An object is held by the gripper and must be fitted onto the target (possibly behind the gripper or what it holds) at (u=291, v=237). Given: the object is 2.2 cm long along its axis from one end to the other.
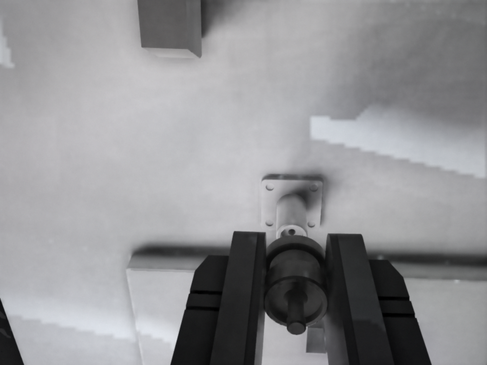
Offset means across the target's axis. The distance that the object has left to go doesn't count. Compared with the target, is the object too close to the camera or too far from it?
Too close
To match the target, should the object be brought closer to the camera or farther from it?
Farther
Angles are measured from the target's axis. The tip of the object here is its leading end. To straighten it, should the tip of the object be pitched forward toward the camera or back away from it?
The tip should be pitched forward toward the camera.
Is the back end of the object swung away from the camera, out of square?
No
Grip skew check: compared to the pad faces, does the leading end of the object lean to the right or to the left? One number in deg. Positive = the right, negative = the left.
0
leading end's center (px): (294, 260)
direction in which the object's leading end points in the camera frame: [0.08, -0.44, 0.89]
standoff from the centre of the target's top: 15 mm
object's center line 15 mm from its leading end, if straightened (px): (295, 307)
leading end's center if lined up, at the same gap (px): (292, 274)
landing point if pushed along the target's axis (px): (293, 223)
